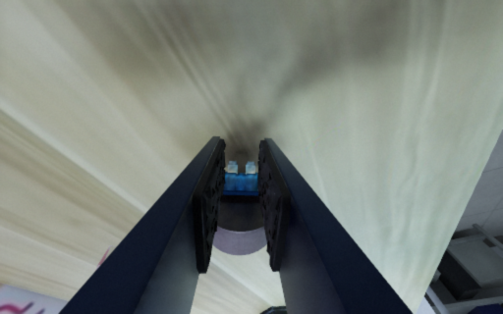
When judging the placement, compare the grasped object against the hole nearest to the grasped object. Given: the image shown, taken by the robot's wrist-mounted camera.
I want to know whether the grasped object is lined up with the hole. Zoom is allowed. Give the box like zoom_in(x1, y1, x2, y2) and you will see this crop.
zoom_in(190, 110, 290, 210)
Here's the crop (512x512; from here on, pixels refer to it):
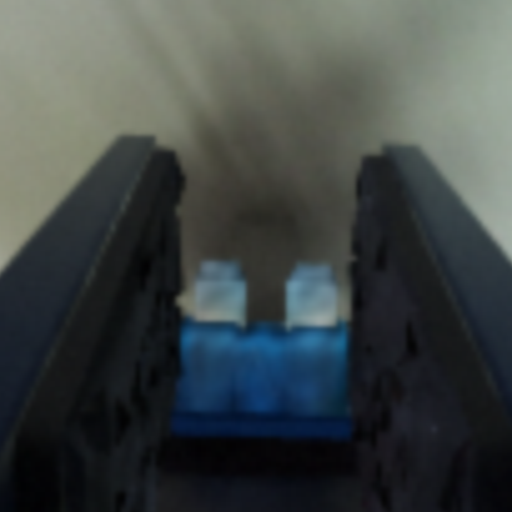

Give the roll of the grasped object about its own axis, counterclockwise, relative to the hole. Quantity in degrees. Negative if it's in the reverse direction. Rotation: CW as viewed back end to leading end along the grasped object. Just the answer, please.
-2

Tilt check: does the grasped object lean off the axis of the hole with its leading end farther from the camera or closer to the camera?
Closer

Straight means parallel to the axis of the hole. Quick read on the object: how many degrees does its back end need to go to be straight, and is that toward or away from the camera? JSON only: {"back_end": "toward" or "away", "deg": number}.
{"back_end": "toward", "deg": 14}
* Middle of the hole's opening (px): (264, 434)
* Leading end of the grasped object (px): (262, 423)
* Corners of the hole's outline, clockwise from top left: (155, 395), (371, 398), (382, 475), (143, 474)
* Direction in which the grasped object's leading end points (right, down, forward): [-0.05, 0.93, 0.36]
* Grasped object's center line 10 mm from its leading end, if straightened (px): (264, 355)
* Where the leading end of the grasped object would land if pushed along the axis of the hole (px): (262, 434)
